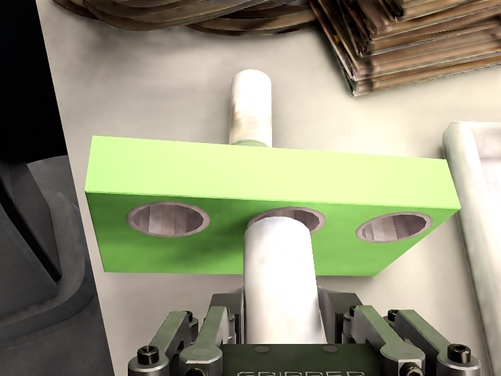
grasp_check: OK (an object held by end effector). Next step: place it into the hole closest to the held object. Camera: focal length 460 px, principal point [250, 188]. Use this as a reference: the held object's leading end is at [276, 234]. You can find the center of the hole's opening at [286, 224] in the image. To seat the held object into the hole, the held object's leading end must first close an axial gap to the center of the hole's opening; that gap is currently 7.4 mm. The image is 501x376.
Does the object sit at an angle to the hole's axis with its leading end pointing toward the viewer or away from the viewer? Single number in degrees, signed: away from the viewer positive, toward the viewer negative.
11
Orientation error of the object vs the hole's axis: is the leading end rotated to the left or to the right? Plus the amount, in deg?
right, 1 deg
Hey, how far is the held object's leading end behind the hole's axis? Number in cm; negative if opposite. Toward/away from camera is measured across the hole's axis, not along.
-0.51
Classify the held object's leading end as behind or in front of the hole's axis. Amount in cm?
in front, 0.51 cm
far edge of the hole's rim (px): [287, 237]
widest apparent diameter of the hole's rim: 67 px
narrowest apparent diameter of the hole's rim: 28 px
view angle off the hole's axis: 65 deg
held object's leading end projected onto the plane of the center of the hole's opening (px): [275, 221]
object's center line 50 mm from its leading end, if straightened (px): [284, 329]
